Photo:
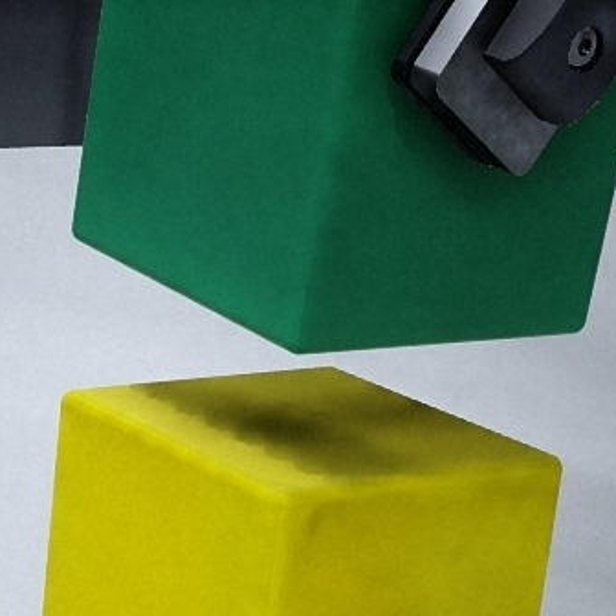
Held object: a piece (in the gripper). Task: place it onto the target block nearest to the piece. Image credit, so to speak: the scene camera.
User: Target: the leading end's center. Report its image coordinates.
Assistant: (322, 287)

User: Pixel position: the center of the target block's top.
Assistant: (309, 421)

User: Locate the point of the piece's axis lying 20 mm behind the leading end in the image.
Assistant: (349, 139)

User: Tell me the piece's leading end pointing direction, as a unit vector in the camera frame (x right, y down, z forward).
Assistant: [-0.14, 0.93, 0.33]

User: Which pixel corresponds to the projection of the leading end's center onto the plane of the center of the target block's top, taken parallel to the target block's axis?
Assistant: (306, 420)

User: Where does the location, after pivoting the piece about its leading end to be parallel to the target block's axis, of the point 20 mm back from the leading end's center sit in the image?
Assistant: (341, 137)

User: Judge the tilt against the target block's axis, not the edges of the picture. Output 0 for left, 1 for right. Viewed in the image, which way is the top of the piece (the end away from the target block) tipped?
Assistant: 1

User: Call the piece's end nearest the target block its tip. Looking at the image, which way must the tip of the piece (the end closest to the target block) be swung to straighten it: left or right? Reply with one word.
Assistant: right

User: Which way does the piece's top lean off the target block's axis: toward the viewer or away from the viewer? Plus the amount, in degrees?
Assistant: 3° toward

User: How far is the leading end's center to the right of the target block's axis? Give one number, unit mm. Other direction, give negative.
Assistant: -0.4
